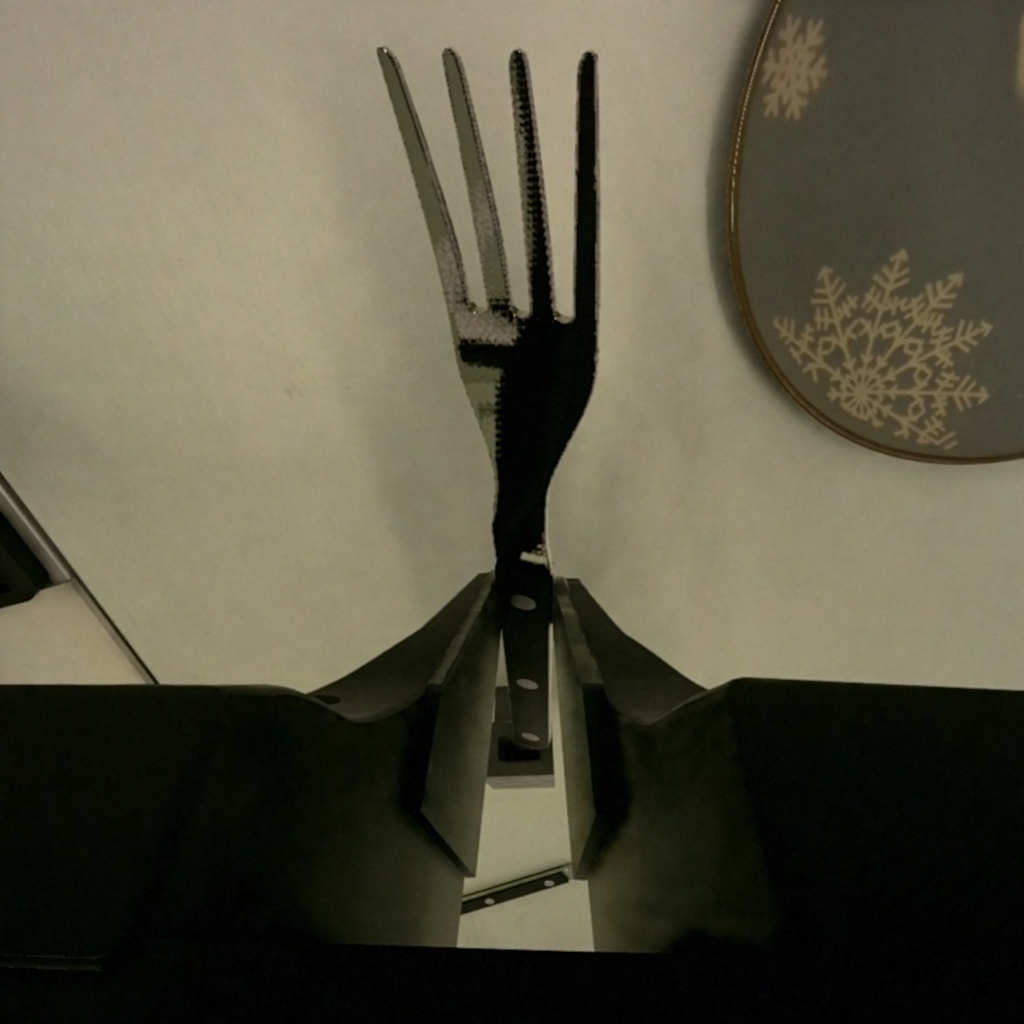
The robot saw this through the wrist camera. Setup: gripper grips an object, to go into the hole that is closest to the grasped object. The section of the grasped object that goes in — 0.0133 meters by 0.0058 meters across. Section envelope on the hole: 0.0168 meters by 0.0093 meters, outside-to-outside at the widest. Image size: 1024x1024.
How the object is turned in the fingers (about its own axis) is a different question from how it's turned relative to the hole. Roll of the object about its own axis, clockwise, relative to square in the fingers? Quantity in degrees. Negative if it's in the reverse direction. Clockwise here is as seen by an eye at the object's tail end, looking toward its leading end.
+13
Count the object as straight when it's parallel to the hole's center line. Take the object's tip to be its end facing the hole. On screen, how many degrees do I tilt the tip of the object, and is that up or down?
10°, up
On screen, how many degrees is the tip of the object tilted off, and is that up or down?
10°, down
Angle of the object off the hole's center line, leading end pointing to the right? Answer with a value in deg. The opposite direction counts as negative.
-1
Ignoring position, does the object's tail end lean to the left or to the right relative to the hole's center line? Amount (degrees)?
right, 1°
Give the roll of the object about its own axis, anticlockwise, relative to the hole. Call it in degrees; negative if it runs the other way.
-15
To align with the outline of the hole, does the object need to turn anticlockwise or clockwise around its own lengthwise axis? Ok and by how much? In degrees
anticlockwise, 15°
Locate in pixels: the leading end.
(532, 740)
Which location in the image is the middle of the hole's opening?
(518, 748)
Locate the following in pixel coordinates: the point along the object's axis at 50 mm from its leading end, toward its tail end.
(530, 686)
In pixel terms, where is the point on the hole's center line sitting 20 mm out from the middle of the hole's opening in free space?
(515, 740)
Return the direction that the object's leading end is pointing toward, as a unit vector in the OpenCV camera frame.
[0.04, 0.63, 0.78]
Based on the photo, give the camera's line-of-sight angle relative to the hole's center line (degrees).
8°
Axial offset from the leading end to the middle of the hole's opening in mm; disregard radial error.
Unclear when looking along the axis: about 8 to 34 mm. A look from the side would help.
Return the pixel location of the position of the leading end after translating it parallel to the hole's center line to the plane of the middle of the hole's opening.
(534, 746)
